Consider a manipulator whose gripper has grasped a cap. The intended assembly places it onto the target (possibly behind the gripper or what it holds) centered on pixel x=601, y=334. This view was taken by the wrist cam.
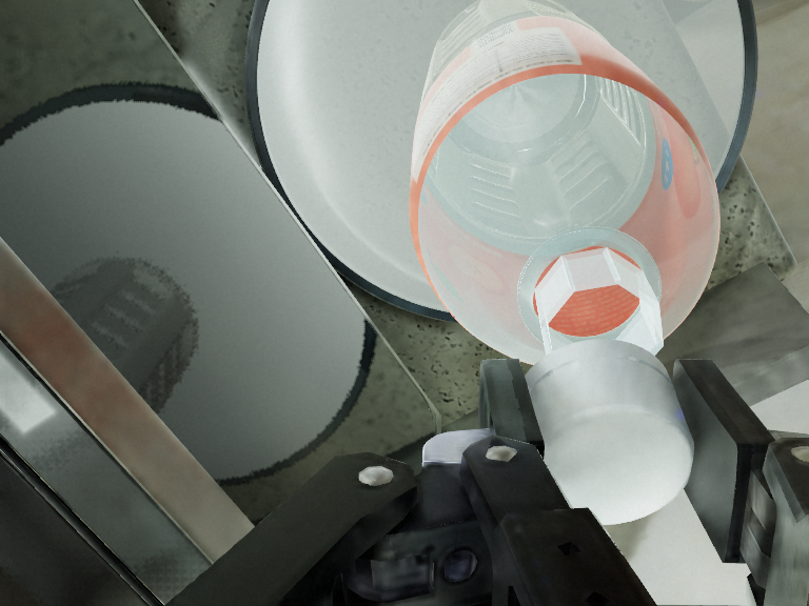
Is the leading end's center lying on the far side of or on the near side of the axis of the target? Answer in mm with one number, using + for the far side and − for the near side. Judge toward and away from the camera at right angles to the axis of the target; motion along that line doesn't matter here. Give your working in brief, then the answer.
Leading end at (592, 399), target at (601, 334)
Gap along the axis ≈ 10.3 mm
Pushed straight on, it lands at (585, 374)
Its miss has a component of 34.5 px to the far side
Scale that way ≈ 4.19 px/mm
Offset = 34.5 / 4.19 = 8.2 mm
Answer: 8.2

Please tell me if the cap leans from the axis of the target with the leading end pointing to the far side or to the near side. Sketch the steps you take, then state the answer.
Leading end at (592, 399)
20 mm back along its center line: (612, 472)
If it were straight, that would be at (608, 458)
The difference has a component of 15.5 px to the far side
At about 4.6 px/mm, that's 15.5 / 4.6 = 3.4 mm
Its tail end leans asin(3.4 / 20) = 10° that way, so its leading end points to the near side
Answer: near side

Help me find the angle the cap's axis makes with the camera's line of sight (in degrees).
42

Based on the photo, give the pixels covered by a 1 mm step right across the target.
4.9

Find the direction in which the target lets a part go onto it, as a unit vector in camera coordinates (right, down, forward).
[0.06, -0.42, 0.91]

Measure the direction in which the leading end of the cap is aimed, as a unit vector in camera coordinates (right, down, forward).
[0.01, -0.56, 0.83]

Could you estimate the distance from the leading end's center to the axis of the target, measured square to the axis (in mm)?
9.9
